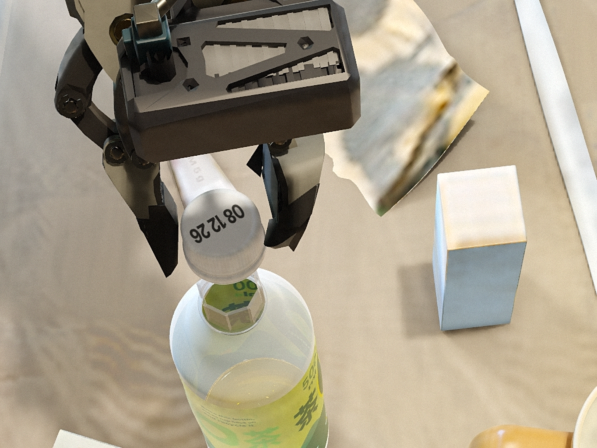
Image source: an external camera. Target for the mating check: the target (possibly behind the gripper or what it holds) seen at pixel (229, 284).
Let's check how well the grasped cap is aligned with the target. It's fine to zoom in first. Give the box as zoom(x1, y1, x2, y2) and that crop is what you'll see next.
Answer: zoom(110, 180, 300, 370)
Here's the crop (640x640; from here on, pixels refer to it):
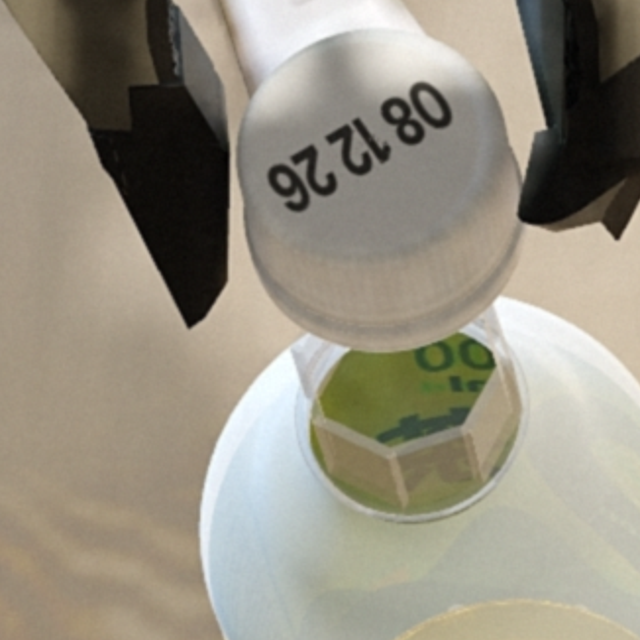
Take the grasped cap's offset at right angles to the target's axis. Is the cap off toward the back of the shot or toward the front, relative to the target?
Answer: Toward the back
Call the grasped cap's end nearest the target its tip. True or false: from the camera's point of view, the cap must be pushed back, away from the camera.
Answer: False
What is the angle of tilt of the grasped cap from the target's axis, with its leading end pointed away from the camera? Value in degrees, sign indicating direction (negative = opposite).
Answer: -4
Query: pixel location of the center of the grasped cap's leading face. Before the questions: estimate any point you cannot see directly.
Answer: x=388, y=229
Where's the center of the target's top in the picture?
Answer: x=400, y=353
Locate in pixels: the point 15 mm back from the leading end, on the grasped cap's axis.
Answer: x=375, y=166
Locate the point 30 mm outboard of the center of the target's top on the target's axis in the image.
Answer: x=373, y=253
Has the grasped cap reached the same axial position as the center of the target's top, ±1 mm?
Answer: no
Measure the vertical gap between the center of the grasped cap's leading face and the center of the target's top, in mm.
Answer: 30.3
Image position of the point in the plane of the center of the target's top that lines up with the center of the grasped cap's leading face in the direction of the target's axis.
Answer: x=415, y=330
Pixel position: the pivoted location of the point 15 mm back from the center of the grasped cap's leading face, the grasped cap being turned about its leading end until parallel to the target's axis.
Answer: x=374, y=175
